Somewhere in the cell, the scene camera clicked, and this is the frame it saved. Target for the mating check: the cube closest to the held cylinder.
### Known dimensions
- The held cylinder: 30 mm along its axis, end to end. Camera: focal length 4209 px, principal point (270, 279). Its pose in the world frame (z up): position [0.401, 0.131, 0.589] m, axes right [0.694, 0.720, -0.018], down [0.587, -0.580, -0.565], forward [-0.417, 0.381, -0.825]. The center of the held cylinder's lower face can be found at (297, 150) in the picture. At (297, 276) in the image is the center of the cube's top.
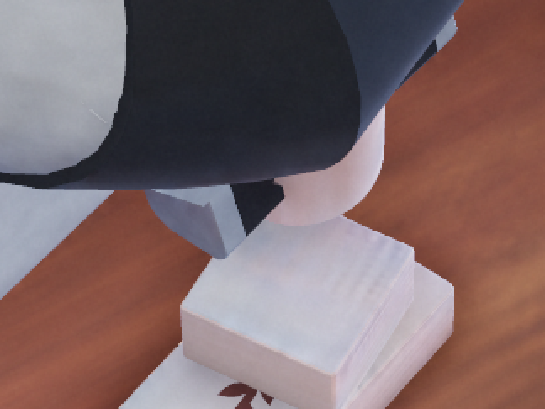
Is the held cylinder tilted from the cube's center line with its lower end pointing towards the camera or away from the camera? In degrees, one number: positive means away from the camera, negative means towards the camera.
7
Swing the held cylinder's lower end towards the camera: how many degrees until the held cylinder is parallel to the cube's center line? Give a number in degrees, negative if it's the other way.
7
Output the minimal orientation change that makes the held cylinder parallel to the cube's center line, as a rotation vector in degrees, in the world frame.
[-5, -5, 0]
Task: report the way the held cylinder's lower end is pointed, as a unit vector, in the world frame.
[-0.10, 0.08, -0.99]
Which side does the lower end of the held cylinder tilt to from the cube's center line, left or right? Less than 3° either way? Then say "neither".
neither
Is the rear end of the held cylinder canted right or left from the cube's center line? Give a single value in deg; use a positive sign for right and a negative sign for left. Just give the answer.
0
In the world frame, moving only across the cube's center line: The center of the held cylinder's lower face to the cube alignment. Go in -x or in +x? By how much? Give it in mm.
+x, 11.3 mm
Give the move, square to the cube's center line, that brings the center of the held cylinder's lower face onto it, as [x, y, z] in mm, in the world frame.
[11.3, -11.1, 0.0]
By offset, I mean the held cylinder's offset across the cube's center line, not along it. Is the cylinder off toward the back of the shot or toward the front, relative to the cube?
Toward the back
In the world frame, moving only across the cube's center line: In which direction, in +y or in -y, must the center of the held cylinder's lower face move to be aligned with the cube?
-y
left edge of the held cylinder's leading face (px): (210, 151)
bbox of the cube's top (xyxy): [176, 179, 417, 377]
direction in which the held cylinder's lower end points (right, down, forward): [0.01, 0.46, 0.89]
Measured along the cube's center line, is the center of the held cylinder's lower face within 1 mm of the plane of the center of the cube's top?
no
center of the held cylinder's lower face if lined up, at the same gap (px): (296, 227)
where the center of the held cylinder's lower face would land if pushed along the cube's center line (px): (298, 200)
